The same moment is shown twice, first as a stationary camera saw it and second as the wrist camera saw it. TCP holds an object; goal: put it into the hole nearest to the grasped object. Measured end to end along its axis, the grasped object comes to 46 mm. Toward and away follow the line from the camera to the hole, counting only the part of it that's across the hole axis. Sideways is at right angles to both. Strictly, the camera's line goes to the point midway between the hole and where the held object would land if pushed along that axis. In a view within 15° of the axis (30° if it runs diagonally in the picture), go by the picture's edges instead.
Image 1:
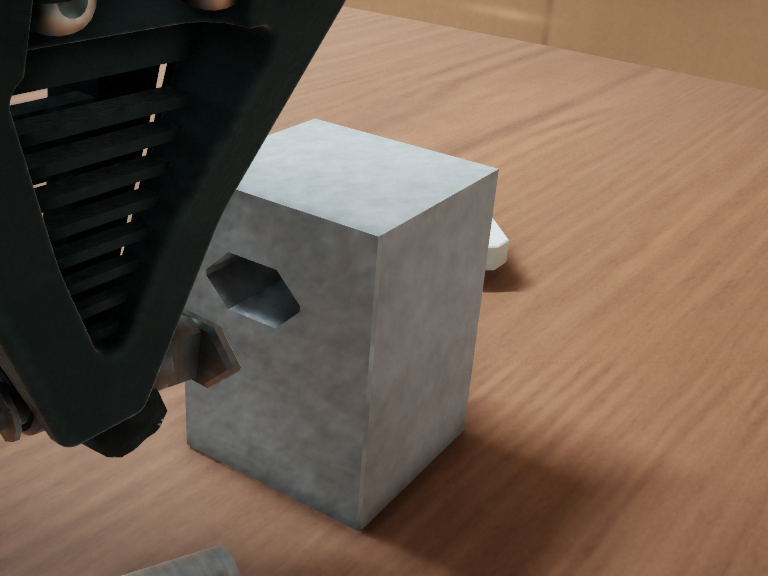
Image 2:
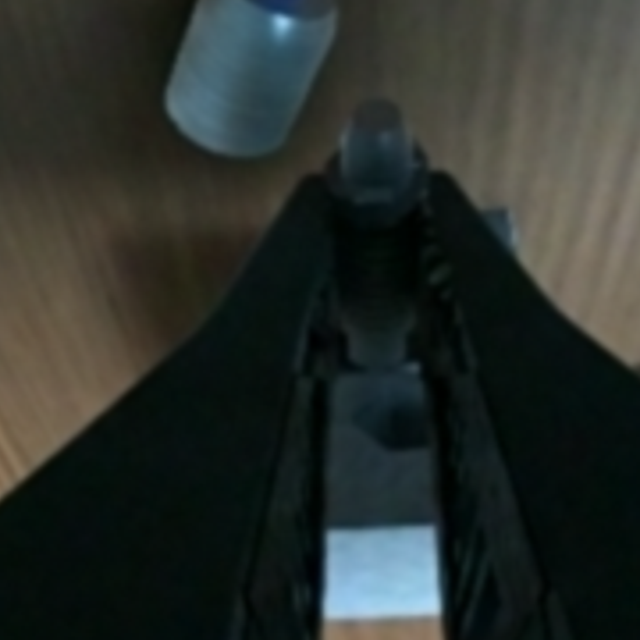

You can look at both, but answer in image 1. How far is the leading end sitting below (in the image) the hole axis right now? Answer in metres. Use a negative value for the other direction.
0.004
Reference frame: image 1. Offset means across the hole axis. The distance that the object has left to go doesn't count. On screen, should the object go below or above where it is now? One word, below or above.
above
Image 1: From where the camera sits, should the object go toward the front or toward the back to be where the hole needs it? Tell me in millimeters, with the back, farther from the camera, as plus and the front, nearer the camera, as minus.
+5 mm
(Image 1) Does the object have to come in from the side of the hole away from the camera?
No
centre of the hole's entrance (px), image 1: (251, 290)
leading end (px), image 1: (197, 343)
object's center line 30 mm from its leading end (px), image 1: (41, 392)
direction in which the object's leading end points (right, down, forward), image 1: [0.59, -0.19, 0.78]
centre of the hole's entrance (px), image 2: (425, 415)
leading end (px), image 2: (376, 342)
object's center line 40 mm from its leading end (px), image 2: (377, 156)
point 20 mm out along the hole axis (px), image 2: (419, 342)
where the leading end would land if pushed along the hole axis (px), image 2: (387, 418)
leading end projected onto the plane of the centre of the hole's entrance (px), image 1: (275, 298)
